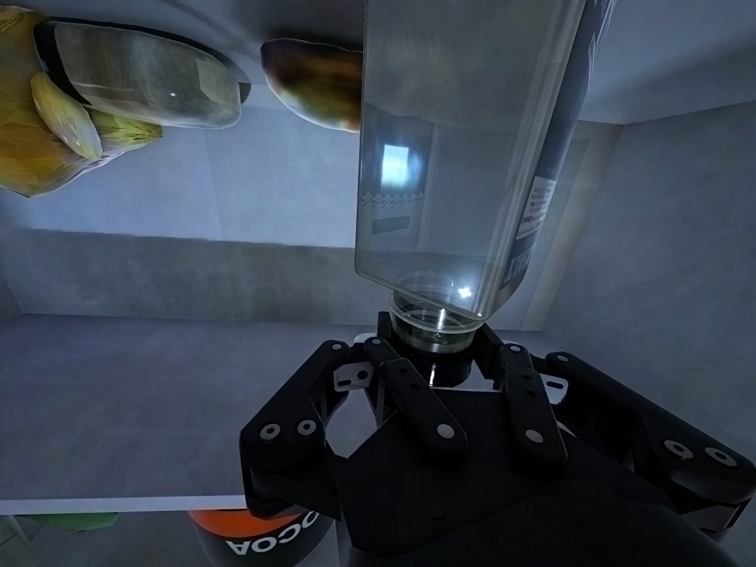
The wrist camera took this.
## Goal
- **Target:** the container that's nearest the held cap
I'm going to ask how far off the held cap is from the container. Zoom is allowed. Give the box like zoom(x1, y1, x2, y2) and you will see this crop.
zoom(350, 250, 490, 390)
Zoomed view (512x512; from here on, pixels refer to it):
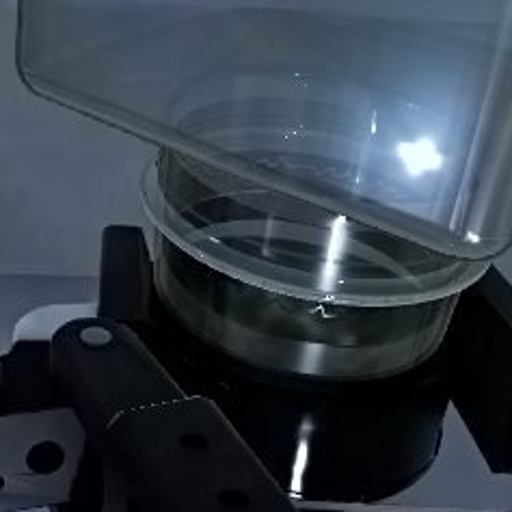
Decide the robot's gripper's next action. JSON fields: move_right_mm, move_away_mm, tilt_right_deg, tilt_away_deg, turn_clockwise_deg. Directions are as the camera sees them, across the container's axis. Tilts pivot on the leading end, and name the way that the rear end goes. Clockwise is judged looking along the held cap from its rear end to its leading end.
{"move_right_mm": -0.2, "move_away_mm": 0.0, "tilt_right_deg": -1, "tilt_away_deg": 5, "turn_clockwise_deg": 0}
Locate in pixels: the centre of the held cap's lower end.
(293, 304)
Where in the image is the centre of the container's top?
(295, 287)
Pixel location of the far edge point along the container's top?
(308, 221)
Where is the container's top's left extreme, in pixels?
(155, 255)
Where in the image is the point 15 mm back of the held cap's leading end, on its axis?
(281, 380)
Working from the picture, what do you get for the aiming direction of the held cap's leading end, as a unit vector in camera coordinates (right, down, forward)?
[0.08, -0.95, -0.31]
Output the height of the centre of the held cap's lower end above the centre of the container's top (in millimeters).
3.6 mm
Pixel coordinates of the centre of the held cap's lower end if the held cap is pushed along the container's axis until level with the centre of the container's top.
(297, 287)
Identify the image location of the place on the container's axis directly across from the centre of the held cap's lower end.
(292, 304)
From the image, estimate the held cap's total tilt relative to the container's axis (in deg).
5 degrees
